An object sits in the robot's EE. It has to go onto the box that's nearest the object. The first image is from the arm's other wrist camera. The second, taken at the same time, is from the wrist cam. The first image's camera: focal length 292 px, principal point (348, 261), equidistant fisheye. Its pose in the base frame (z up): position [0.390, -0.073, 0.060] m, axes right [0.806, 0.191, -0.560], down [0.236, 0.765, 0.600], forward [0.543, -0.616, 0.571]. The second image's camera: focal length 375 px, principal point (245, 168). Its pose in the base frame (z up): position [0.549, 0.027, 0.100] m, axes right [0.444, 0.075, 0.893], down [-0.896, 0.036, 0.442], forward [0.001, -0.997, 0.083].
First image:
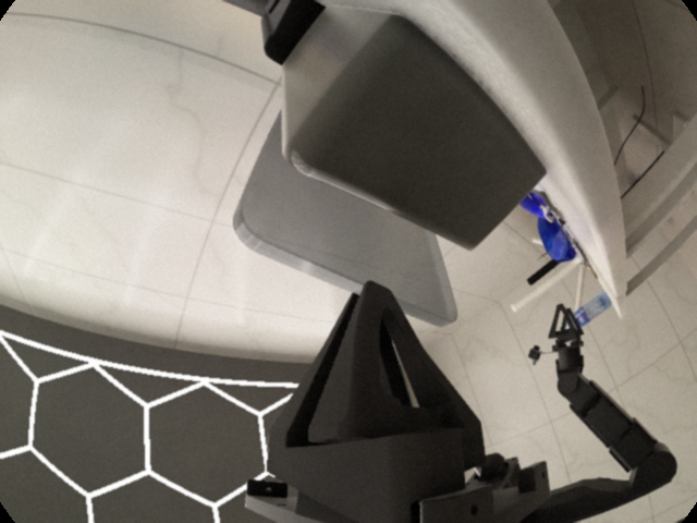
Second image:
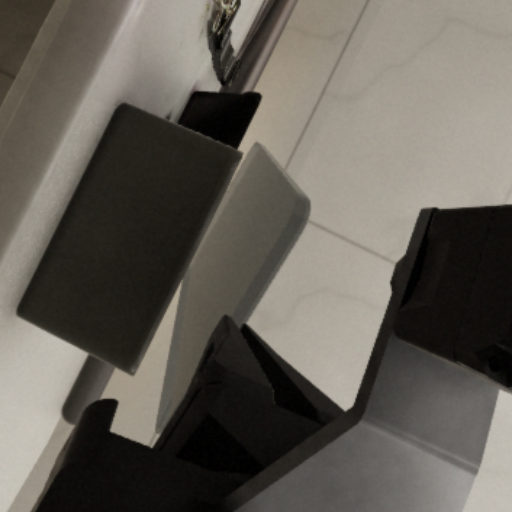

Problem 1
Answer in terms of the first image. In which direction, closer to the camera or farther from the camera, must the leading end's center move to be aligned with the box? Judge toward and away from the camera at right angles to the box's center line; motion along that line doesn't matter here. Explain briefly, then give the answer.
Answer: The first image: leading end at (363, 172), box at (363, 133)
The second image: leading end at (220, 243), box at (197, 231)
Let g be the gap along the axis, d the offset away from the first image's camera, and s the offset to the right in the first image
s ≈ 17.6 mm
In the first image it looks 22.6 mm out along the axis: 0.97 g - 0.23 d + 0.01 s = 22.6
In the second image it looks 0.7 mm across the axis (down is positive): -0.65 d - 0.76 s = 0.7
Solving: g = 18.0 mm, d = -21.7 mm
=> farther
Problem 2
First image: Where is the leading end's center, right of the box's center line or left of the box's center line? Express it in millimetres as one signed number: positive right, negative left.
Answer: +17.6
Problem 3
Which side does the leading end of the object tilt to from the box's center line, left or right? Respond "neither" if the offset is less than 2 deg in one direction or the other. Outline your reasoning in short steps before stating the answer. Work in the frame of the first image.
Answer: Leading end at (363, 172)
10 mm back along its center line: (355, 181)
If it were straight, that would be at (355, 182)
The difference has a component of 1.0 px left
At about 1.37 px/mm, that's 1.0 / 1.37 = 0.7 mm
Its rear end leans asin(0.7 / 10) = 4° that way, so its leading end points right
=> right
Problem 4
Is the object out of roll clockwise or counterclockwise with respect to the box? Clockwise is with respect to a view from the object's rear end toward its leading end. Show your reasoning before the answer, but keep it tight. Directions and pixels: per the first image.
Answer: Across its leading end, its midline runs from (275, 119) to (429, 217)
Matched to the box, that would run from (273, 126) to (426, 209)
So it's rolled about 9° counterclockwise
=> counterclockwise
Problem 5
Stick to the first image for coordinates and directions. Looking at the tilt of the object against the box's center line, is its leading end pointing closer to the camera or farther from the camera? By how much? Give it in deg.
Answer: closer, 3 deg
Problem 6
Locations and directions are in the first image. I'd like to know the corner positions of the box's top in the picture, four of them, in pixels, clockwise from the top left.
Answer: (281, 62), (391, 124), (478, 256), (281, 166)
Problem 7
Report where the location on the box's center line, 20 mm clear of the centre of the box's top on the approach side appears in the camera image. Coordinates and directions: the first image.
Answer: (348, 153)
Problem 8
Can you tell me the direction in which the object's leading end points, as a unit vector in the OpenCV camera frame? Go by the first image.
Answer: [0.60, -0.53, -0.60]
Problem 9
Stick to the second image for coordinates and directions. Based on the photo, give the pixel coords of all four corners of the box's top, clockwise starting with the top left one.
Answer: (231, 153), (245, 151), (128, 387), (172, 270)
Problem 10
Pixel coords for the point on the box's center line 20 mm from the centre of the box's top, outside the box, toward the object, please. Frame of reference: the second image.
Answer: (219, 241)
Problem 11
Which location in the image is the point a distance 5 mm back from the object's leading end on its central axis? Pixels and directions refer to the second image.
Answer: (226, 246)
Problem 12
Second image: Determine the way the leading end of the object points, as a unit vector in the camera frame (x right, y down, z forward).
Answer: [-0.87, -0.47, -0.16]
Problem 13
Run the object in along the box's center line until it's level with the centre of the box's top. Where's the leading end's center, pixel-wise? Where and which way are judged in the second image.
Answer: (198, 232)
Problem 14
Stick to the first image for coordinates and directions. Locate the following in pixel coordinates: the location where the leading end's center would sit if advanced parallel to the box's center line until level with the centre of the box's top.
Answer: (378, 153)
